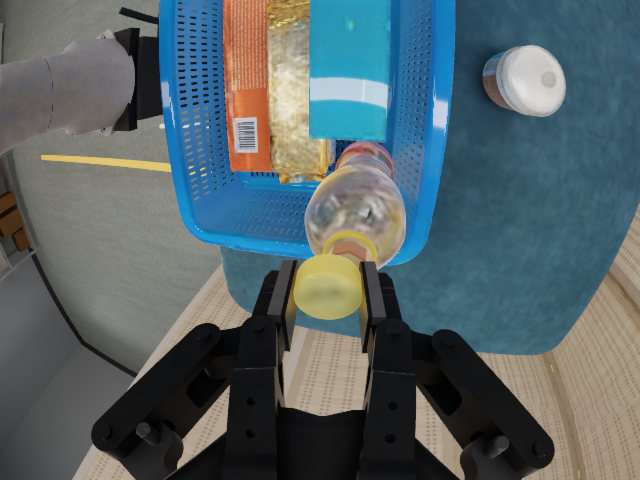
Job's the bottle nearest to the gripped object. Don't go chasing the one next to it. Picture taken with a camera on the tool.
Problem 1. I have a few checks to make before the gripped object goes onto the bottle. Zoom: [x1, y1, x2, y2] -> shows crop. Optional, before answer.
[250, 200, 380, 330]
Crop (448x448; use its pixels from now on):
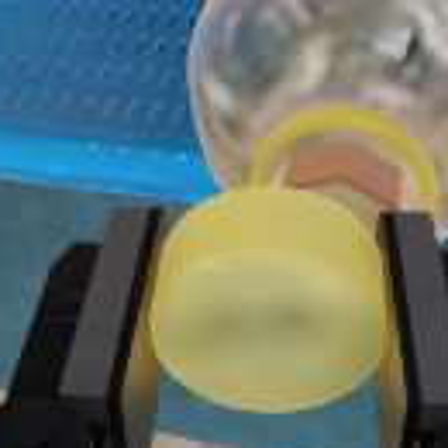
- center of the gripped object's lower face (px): (271, 267)
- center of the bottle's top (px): (332, 242)
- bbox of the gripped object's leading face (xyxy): [162, 181, 382, 340]
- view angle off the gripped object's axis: 44°
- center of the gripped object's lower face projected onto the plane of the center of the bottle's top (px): (289, 203)

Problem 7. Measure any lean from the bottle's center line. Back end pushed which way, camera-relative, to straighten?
Toward the camera.

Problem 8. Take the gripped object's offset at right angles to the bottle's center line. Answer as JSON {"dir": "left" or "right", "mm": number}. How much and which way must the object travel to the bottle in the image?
{"dir": "right", "mm": 7.4}

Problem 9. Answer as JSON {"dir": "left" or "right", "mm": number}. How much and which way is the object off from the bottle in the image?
{"dir": "left", "mm": 7.4}

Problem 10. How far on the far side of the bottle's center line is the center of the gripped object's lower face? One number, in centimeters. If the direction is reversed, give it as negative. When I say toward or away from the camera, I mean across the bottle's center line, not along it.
-0.51

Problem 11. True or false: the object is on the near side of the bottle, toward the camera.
True

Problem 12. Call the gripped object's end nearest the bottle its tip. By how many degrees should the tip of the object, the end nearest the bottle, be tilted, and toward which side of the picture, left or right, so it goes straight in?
8° to the right

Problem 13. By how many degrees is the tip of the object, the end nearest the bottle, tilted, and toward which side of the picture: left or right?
8° to the left
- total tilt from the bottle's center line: 9°
